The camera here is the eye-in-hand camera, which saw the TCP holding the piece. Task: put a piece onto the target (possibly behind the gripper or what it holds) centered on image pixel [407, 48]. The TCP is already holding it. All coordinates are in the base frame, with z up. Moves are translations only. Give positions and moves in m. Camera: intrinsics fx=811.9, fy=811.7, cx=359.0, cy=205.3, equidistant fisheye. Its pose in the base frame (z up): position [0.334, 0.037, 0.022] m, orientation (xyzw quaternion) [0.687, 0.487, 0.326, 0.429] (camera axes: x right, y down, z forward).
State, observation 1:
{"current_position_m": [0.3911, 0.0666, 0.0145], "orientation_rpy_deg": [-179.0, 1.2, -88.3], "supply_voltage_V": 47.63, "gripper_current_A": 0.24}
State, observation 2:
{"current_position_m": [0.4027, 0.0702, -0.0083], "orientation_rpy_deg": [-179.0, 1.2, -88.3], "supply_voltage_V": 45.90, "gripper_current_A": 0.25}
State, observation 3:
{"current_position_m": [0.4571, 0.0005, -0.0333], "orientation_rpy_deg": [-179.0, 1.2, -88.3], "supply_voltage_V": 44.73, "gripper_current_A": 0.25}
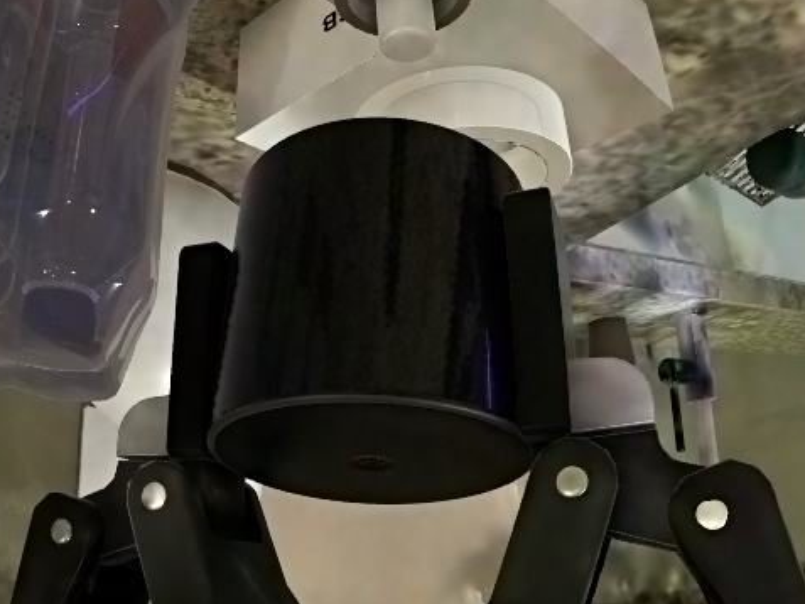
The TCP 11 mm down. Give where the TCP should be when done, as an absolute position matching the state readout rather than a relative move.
[0.4571, 0.0005, -0.0443]
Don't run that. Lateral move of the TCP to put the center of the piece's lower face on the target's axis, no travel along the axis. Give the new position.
[0.4598, 0.0067, -0.0333]
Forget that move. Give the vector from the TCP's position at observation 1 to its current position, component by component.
[0.0660, -0.0661, -0.0478]
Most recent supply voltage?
44.73 V
